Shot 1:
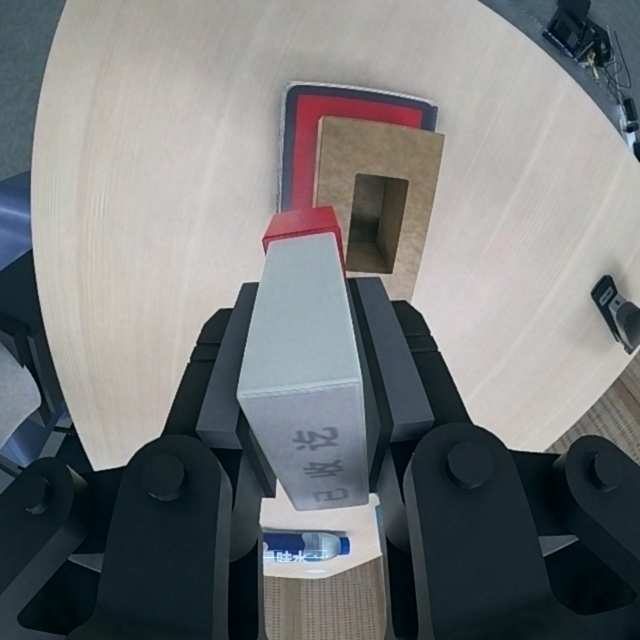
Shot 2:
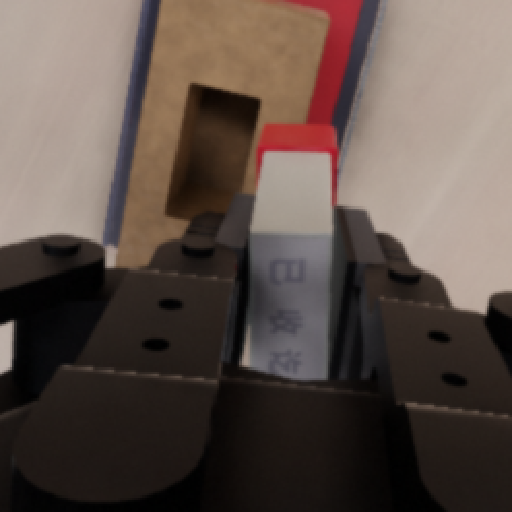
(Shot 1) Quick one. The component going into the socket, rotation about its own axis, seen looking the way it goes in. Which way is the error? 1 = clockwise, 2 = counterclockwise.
2
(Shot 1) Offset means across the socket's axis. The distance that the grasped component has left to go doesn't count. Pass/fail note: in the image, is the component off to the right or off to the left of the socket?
Off to the left
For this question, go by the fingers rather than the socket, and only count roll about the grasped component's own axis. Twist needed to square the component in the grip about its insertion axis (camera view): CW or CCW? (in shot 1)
CW
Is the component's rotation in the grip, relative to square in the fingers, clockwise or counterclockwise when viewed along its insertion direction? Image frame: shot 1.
Counterclockwise
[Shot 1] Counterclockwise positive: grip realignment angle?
-6°
